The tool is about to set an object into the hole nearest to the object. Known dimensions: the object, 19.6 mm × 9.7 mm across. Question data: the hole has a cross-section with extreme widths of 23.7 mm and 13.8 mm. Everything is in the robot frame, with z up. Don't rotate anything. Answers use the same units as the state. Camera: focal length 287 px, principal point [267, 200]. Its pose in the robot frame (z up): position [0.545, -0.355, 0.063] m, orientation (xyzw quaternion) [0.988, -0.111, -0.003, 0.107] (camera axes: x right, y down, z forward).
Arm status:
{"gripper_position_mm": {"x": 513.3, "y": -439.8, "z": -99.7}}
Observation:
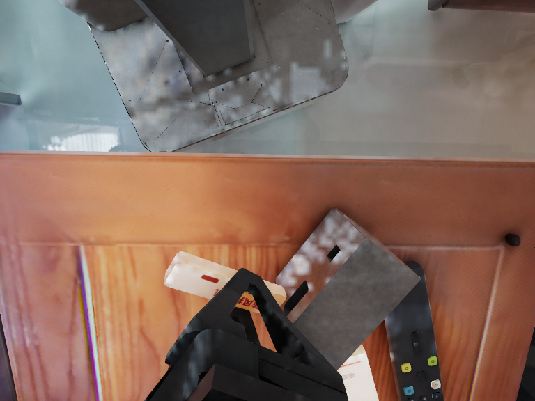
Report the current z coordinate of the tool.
-99.7
